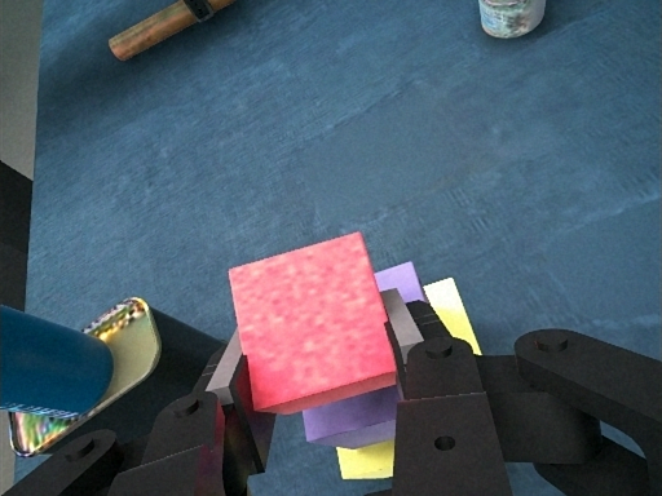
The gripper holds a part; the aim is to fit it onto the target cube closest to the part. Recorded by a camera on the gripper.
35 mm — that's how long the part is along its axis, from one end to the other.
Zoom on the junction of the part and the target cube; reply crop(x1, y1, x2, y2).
crop(240, 86, 650, 496)
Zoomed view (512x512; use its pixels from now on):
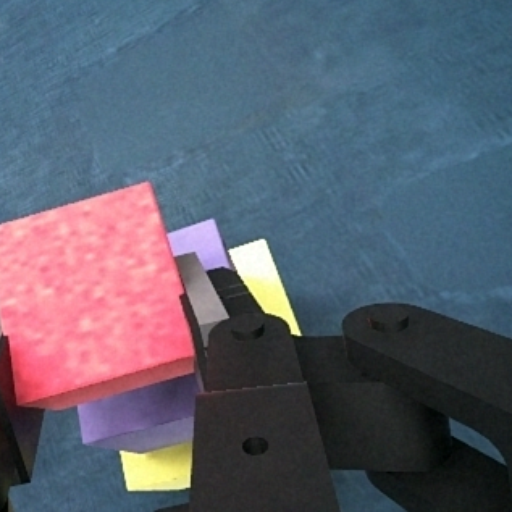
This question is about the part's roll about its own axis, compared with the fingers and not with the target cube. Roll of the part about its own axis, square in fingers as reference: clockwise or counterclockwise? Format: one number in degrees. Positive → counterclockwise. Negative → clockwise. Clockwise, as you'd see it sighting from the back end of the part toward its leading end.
3
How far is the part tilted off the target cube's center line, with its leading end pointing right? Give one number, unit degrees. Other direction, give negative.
-12
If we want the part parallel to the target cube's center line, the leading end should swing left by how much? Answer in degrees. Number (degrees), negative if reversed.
-12
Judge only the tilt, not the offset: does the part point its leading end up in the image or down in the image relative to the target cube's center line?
Up
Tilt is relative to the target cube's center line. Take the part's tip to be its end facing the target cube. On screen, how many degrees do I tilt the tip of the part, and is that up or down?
6°, down
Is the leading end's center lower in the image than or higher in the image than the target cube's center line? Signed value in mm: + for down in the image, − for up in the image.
2.0
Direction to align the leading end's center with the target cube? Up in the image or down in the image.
Up
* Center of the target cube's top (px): [151, 325]
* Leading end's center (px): [110, 318]
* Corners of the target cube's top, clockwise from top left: [55, 269], [214, 216], [273, 395], [81, 445]
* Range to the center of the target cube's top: 15.4 cm
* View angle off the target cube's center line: 21 deg
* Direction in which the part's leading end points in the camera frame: [0.13, 0.37, 0.92]
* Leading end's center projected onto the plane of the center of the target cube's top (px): [131, 334]
